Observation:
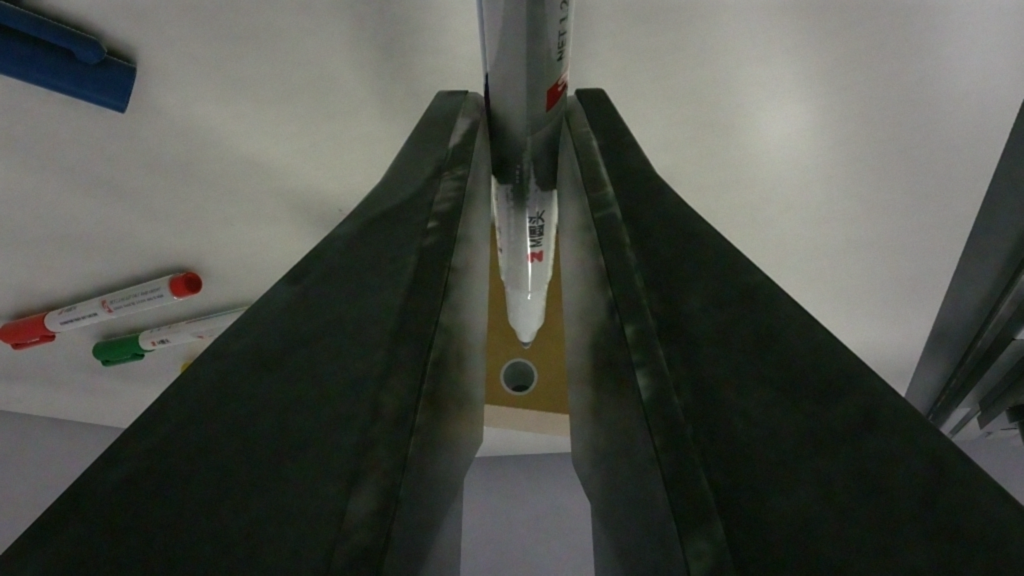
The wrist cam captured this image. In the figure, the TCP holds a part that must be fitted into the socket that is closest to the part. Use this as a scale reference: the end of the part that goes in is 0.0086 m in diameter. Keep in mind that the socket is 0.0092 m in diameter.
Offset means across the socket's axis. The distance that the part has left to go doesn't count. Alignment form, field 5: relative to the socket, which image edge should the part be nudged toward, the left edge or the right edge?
Left edge
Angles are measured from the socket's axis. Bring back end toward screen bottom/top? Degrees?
Toward screen bottom, 7°
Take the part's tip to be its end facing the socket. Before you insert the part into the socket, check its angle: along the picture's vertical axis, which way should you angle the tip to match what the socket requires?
Up
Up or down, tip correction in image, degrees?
Up 7°
